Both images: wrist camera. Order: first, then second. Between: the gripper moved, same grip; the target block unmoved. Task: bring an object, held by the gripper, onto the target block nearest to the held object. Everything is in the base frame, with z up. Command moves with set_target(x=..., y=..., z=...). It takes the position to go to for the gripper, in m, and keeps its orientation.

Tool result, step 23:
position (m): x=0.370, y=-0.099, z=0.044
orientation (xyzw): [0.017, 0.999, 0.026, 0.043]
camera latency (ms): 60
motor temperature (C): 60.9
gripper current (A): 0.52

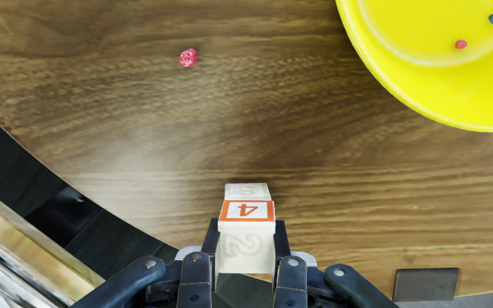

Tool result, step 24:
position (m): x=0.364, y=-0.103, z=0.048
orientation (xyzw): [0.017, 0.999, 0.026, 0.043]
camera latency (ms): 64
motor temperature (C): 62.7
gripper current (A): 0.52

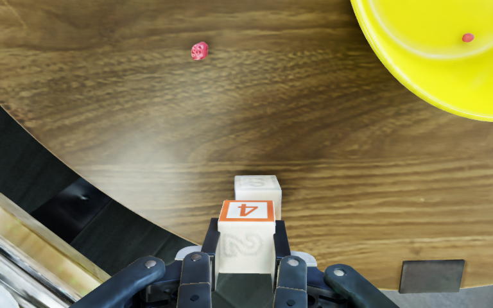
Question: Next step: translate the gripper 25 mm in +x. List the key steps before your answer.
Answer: Now at x=0.364, y=-0.103, z=0.048
Move by x=0.025, y=0.000, z=0.000
x: 0.364 + 0.025 = 0.389
y: -0.103 + 0.000 = -0.103
z: 0.048 + 0.000 = 0.048
=> set_target(x=0.389, y=-0.103, z=0.048)

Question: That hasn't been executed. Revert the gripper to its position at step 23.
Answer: set_target(x=0.370, y=-0.099, z=0.044)
